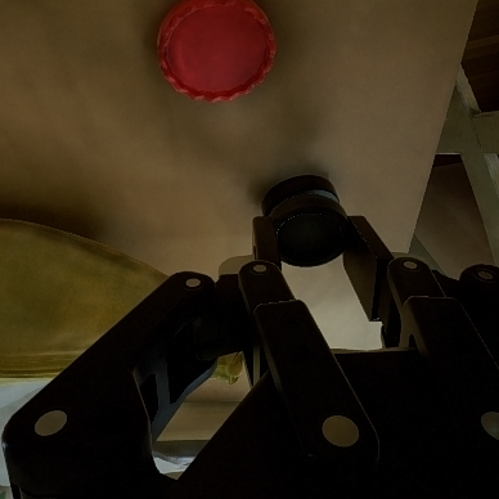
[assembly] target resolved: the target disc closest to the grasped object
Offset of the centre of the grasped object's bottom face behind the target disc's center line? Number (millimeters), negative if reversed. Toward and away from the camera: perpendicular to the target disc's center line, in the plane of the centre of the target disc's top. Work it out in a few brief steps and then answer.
Leading end at (306, 225), target disc at (302, 214)
Gap along the axis ≈ 7.7 mm
Pushed straight on, it lands at (301, 209)
Its miss has a component of 4.6 px toward the viewer
Scale that way ≈ 1.43 px/mm
Offset = 4.6 / 1.43 = 3.2 mm
=> -3.2
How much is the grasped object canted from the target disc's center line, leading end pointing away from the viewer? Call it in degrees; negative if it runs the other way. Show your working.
Leading end at (306, 225)
10 mm back along its center line: (309, 243)
If it were straight, that would be at (314, 247)
The difference has a component of 3.5 px toward the viewer
At about 1.39 px/mm, that's 3.5 / 1.39 = 2.5 mm
Its tail end leans asin(2.5 / 10) = 14° that way, so its leading end points away from the viewer
=> 14
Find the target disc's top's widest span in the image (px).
78 px
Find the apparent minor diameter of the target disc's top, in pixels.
44 px
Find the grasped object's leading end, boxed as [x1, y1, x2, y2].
[266, 193, 347, 254]
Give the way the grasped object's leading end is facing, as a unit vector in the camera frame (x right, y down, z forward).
[-0.01, -0.58, 0.82]
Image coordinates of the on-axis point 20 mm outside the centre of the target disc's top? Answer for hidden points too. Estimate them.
(316, 256)
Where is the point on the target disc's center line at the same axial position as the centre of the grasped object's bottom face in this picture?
(307, 229)
